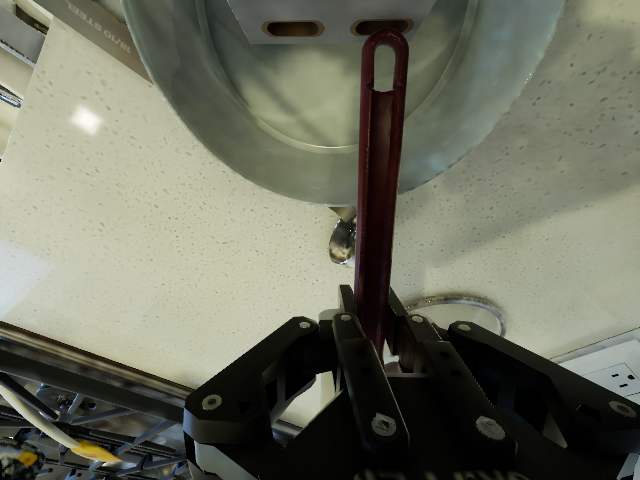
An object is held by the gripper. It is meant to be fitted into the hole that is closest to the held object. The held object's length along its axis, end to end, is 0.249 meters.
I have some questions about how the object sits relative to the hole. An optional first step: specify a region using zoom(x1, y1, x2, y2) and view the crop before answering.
zoom(300, 0, 530, 230)
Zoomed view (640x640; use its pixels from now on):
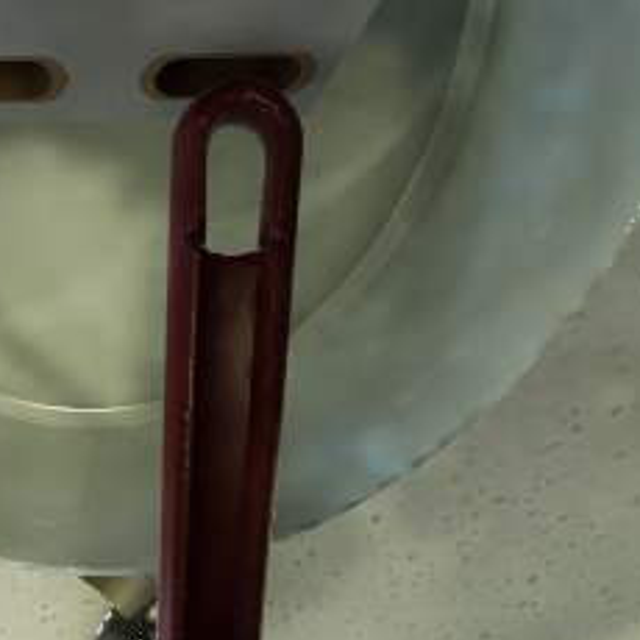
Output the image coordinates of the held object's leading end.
[240, 80]
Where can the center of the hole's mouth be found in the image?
[226, 77]
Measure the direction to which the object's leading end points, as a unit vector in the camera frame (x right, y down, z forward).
[0.01, -0.97, -0.23]
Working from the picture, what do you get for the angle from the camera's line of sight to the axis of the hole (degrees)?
66 deg
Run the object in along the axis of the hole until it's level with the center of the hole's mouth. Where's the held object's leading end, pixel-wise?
[241, 61]
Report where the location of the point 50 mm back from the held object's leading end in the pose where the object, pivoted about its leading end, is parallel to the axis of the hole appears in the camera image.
[228, 424]
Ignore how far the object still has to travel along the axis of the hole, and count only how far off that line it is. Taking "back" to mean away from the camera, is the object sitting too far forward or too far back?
too far forward
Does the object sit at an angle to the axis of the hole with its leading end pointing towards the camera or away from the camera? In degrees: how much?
Towards, 1 deg
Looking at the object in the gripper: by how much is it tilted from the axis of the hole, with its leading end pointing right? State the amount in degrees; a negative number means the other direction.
+1
